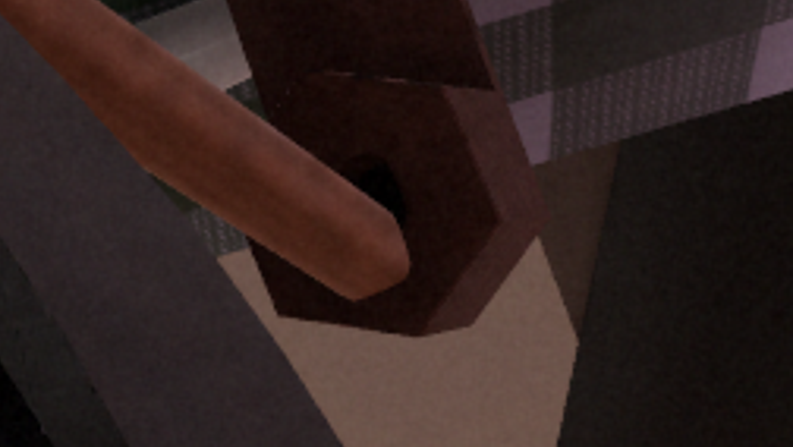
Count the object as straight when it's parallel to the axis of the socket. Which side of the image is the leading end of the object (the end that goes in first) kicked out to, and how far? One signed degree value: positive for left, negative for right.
-6.9°

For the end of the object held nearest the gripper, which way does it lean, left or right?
left

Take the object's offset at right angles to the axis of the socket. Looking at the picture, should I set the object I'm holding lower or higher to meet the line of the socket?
higher

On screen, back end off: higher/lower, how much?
Higher, 15.2°

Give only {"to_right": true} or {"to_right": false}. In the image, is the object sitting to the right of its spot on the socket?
{"to_right": true}

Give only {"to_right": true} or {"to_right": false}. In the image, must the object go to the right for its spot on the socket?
{"to_right": false}
